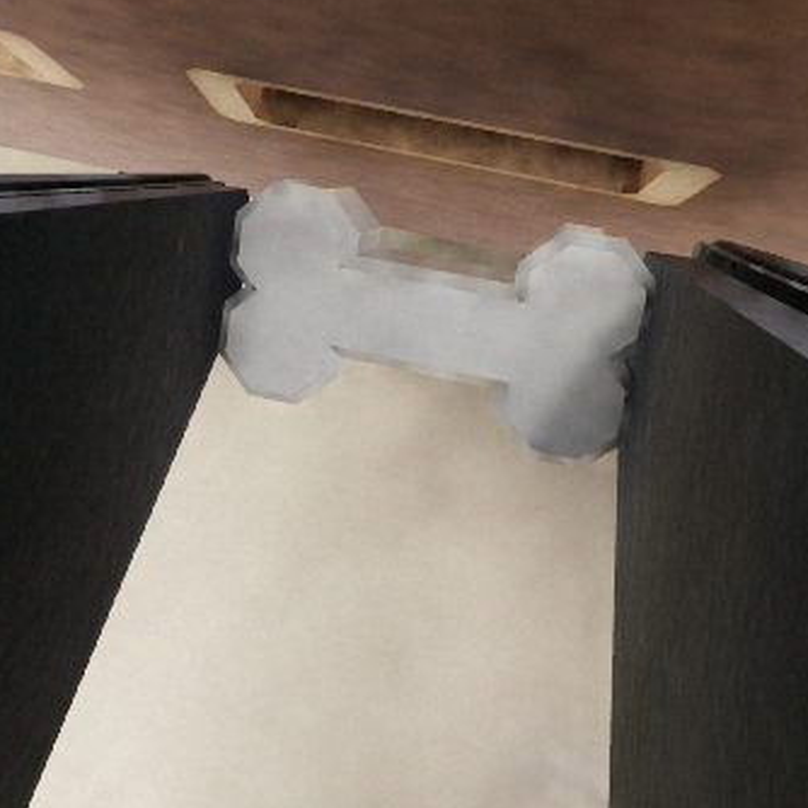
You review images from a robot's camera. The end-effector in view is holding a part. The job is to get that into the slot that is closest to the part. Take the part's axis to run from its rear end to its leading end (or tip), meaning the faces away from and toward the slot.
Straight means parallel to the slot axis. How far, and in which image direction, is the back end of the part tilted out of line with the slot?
3° to the right
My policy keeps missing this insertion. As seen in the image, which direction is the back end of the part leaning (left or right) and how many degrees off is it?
Right, 3 degrees
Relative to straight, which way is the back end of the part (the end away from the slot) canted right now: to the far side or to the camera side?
Far side
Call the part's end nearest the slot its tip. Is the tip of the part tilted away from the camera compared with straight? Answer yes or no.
no
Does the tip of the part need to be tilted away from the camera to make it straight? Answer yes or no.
yes
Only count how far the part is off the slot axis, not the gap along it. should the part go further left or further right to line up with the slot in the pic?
further left
